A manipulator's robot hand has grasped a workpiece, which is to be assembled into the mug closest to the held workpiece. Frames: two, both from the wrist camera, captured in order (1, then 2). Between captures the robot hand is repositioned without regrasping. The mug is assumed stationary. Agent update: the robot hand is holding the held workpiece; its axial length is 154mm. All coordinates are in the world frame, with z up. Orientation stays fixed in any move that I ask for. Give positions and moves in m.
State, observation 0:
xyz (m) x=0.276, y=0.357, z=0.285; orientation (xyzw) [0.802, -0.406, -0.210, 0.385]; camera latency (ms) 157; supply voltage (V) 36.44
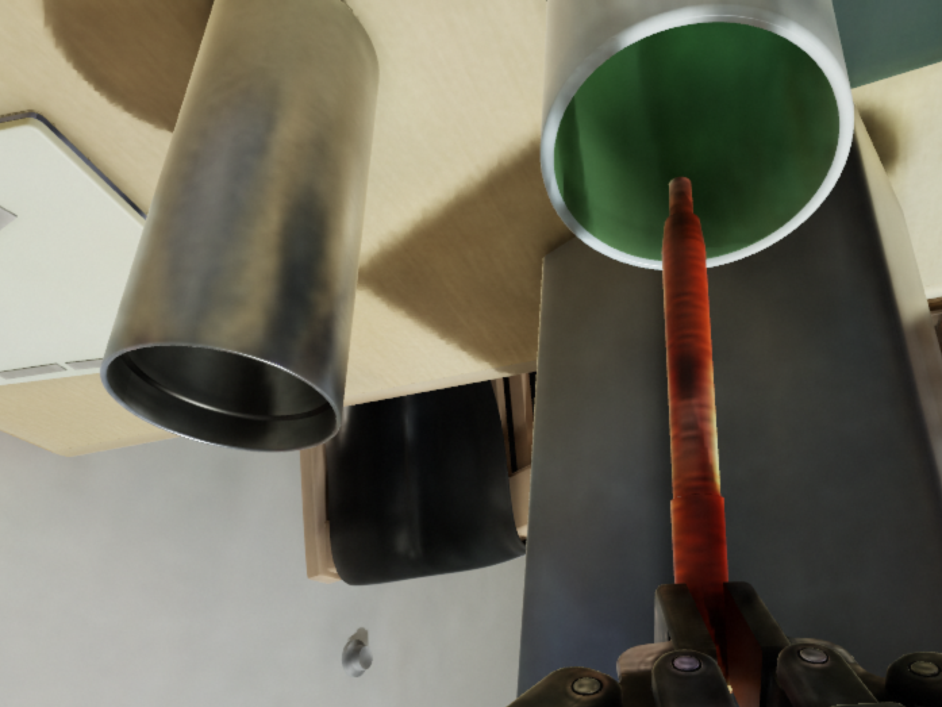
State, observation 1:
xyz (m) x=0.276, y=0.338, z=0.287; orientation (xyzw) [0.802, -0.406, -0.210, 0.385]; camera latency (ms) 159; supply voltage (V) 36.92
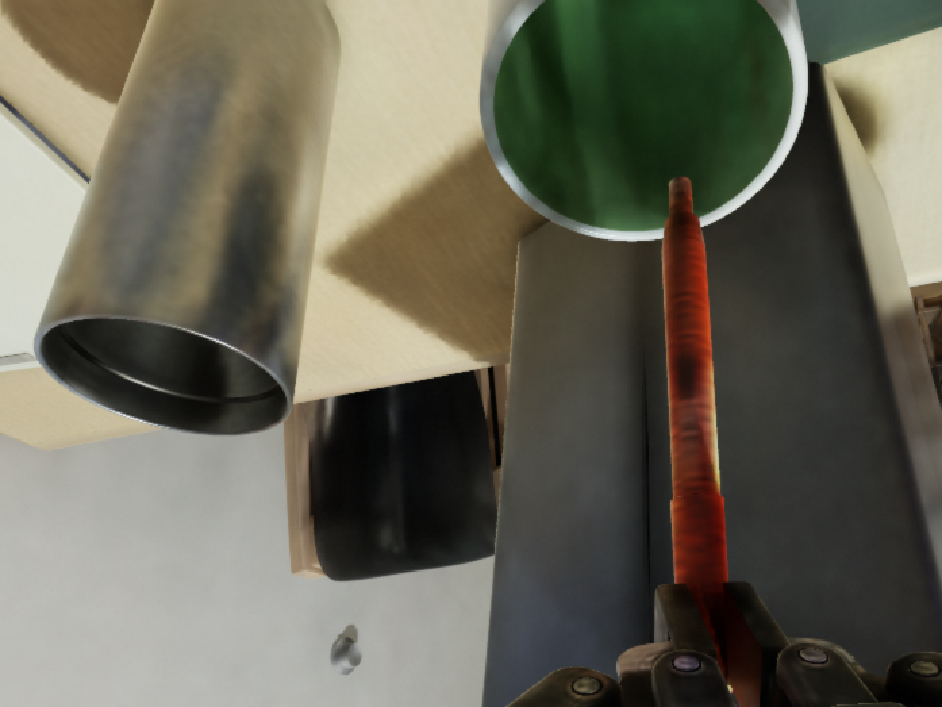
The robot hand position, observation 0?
x=0.276, y=0.357, z=0.285
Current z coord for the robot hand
0.287 m
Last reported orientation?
[0.802, -0.406, -0.210, 0.385]
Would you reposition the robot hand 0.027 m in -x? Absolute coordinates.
x=0.249, y=0.338, z=0.287
